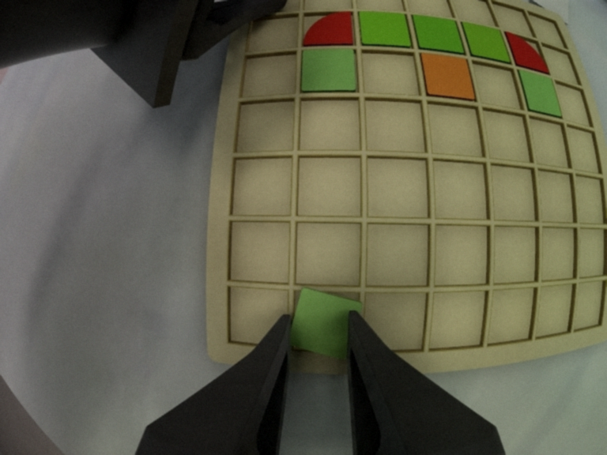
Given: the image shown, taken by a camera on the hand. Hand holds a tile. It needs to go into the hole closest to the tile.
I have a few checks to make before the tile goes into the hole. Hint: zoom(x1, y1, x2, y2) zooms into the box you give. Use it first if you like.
zoom(260, 270, 390, 400)
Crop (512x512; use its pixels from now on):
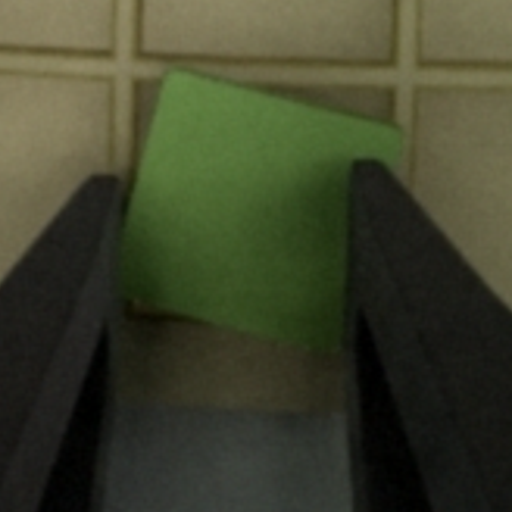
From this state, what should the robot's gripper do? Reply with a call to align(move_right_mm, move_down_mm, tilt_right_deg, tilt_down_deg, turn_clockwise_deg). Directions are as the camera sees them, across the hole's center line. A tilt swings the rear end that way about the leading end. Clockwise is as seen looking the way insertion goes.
align(0.3, 0.3, 0, 1, -13)
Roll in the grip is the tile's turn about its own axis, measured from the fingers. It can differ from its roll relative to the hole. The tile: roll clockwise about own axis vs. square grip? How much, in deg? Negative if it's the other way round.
14
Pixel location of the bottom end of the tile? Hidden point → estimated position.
(255, 206)
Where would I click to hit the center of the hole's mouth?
(259, 207)
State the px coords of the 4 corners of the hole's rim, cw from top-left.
(135, 81), (392, 90), (379, 325), (130, 314)
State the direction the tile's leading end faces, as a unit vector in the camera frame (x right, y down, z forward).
[0.11, 0.09, 0.99]
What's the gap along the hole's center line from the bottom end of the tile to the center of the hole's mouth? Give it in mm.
Unclear from nearly end-on: about 0 to 5 mm. A side view would settle it.
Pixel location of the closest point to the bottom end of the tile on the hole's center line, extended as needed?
(258, 209)
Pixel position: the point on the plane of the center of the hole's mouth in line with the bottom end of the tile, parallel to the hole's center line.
(255, 204)
